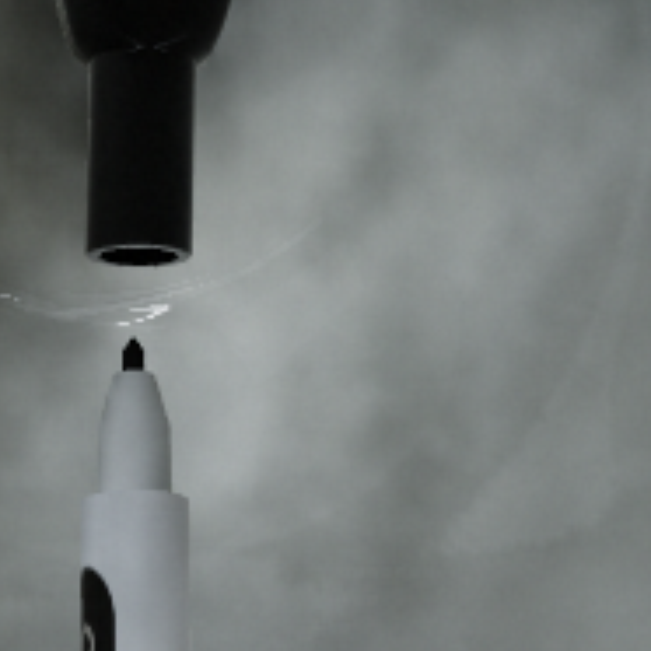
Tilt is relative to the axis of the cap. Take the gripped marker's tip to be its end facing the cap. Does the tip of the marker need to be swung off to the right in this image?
Yes.
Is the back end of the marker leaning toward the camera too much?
Yes
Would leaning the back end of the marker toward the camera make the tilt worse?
Yes
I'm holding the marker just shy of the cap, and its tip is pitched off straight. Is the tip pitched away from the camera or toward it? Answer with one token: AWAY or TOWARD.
AWAY
